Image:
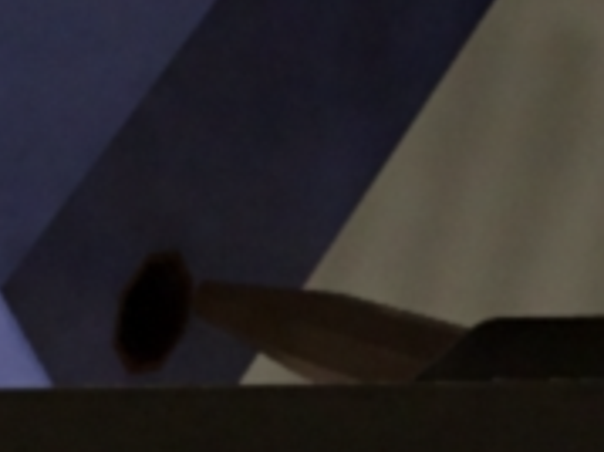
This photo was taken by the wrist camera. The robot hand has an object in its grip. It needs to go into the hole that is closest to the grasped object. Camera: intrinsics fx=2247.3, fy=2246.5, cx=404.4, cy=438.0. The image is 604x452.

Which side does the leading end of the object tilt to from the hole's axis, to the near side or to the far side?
far side
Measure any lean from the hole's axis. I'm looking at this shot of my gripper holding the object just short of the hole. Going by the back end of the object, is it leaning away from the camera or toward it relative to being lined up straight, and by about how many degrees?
Toward the camera, 6°
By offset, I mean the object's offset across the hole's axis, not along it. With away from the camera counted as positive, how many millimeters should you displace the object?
-2.1 mm
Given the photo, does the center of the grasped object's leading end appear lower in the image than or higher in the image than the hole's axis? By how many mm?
2.3 mm higher
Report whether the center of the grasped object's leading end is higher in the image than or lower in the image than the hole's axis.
higher
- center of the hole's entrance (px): (154, 313)
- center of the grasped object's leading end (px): (201, 297)
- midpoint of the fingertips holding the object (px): (578, 417)
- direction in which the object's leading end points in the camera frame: [-0.80, -0.27, 0.54]
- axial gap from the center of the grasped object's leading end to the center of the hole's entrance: 2.4 mm
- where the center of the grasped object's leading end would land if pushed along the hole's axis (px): (176, 289)
